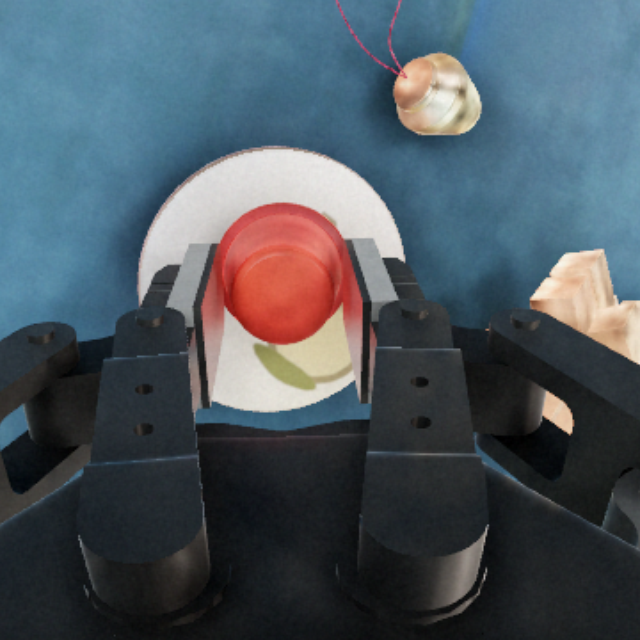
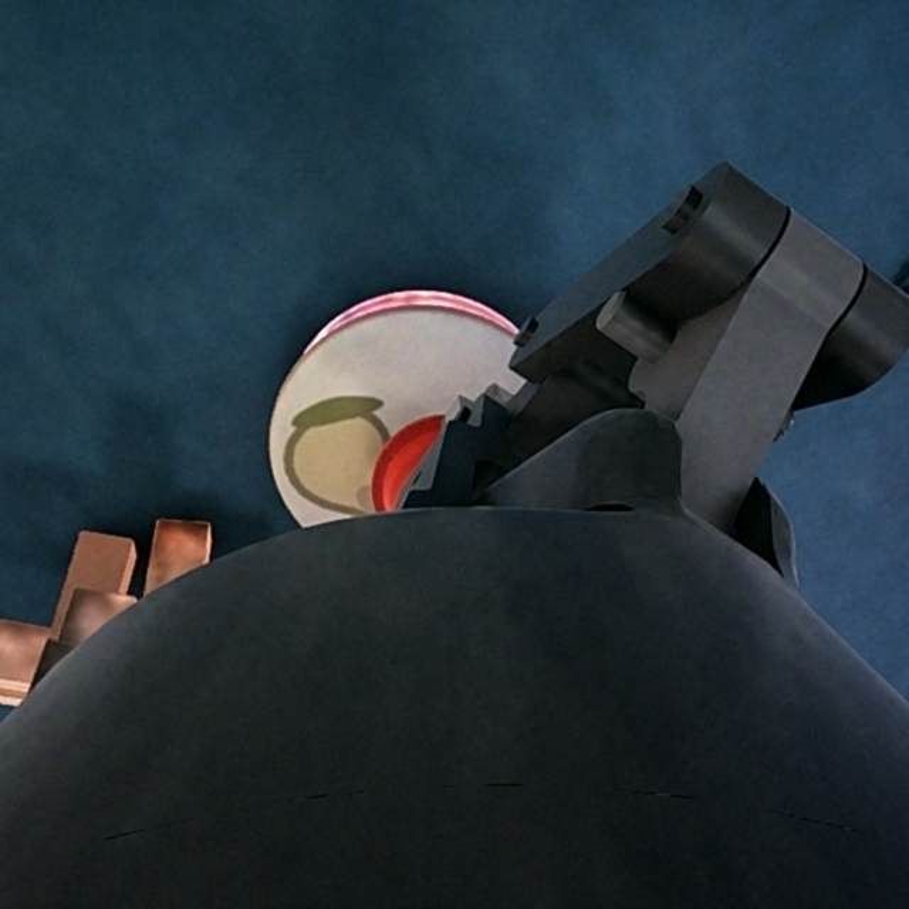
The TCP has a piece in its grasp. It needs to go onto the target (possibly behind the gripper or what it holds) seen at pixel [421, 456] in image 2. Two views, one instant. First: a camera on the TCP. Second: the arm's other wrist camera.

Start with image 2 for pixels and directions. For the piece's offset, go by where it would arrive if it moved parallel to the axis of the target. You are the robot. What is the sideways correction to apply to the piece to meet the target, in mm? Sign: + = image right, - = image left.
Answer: -4.8 mm
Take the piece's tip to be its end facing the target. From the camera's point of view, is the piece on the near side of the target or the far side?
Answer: The far side.
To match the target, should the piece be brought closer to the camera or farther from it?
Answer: Closer
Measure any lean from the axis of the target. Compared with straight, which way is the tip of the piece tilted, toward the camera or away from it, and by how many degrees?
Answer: Away from the camera, 9.3°
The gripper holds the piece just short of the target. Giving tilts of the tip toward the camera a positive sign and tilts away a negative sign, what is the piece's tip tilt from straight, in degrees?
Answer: -9.3°
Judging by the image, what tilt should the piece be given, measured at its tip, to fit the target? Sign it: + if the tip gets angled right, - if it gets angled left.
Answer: 6.8°
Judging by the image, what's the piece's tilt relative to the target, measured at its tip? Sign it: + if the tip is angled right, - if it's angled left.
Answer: -6.8°
